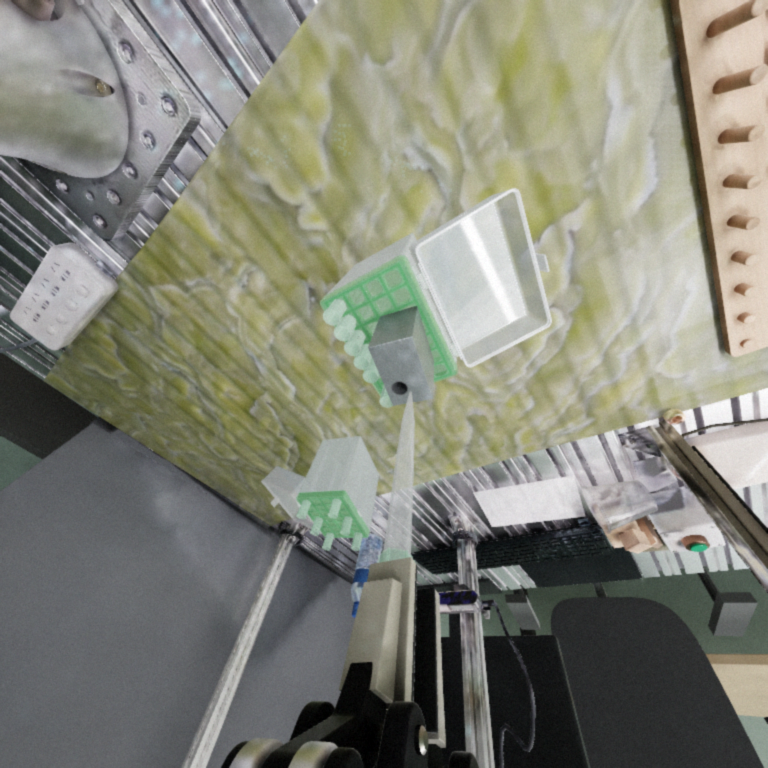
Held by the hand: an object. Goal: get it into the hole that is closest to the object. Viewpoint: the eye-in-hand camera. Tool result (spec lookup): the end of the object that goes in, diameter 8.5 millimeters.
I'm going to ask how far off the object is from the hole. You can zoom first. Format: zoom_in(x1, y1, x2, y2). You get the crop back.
zoom_in(370, 350, 470, 450)
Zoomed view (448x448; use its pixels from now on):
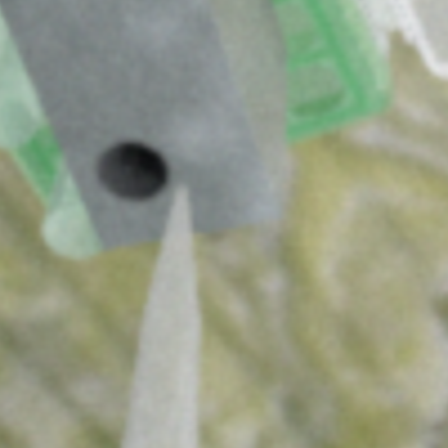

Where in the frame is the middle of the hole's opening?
(132, 172)

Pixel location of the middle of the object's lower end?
(182, 190)

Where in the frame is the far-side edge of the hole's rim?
(128, 199)

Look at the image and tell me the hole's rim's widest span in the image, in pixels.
70

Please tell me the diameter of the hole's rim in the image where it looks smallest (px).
55

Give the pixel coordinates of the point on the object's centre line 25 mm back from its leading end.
(175, 274)

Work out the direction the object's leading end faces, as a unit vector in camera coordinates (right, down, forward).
[0.12, -0.50, 0.86]

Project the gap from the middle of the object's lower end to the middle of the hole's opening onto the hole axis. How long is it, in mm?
9.9 mm

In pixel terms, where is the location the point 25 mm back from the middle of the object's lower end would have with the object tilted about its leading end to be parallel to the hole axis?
(169, 288)

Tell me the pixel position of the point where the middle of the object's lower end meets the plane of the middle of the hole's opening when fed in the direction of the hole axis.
(186, 156)

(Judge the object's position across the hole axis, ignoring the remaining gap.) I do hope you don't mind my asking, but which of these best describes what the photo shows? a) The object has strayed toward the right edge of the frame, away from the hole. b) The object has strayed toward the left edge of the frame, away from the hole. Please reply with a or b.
a

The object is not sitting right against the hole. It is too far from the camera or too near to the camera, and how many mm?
Too near to the camera, by 5.3 mm.

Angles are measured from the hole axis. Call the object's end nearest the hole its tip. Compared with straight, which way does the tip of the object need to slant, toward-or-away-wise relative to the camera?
Toward the camera
